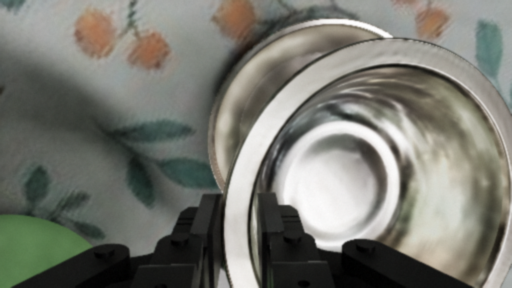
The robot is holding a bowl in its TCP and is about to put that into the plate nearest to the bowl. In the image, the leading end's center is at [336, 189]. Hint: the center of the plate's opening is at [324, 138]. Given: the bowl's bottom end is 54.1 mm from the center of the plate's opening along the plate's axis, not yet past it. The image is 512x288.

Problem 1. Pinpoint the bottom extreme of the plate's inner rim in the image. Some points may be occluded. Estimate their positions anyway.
[318, 232]

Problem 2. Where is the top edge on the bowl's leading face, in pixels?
[333, 116]

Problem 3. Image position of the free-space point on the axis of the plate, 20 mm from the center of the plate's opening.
[335, 151]

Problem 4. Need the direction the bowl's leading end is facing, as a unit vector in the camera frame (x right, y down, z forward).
[-0.29, -0.12, 0.95]

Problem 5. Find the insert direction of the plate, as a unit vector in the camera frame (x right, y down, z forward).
[-0.15, -0.37, 0.92]

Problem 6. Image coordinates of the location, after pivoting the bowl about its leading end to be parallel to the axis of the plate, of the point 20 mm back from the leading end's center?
[351, 210]

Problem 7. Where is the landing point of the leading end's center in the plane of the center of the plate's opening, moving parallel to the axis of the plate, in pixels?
[307, 147]

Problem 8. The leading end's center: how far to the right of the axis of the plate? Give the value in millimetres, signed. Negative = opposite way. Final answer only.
-10.1

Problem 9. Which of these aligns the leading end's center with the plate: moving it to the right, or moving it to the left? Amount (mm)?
right, 10.1 mm

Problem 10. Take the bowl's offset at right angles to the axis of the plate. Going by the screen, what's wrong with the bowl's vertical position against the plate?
It's low

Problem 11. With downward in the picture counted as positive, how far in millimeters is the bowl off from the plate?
+5.2 mm

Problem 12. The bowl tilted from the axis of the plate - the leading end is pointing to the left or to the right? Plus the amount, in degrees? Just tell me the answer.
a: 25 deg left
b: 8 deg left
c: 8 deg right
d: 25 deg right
b

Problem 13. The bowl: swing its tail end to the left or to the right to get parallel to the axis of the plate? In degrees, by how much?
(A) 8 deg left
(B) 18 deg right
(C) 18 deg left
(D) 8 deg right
A

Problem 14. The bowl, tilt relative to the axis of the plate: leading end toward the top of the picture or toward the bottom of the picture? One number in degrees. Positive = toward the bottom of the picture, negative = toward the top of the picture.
+14

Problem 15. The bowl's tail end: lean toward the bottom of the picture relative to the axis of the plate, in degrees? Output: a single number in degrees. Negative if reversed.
-14

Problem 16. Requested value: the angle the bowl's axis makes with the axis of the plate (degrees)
16 deg
